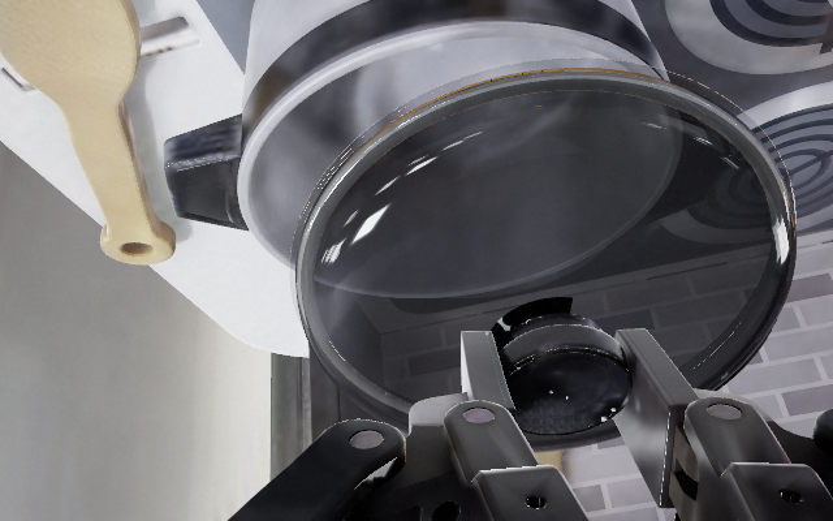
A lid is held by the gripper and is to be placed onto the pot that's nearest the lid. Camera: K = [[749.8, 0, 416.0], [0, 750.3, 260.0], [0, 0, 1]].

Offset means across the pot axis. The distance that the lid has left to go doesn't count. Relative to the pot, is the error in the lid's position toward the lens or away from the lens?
Toward the lens
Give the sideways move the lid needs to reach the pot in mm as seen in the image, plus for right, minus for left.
-15.6 mm
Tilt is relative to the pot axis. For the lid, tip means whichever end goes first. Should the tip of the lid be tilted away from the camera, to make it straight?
No
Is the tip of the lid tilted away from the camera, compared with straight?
Yes
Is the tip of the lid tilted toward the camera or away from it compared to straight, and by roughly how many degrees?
Away from the camera, 18°
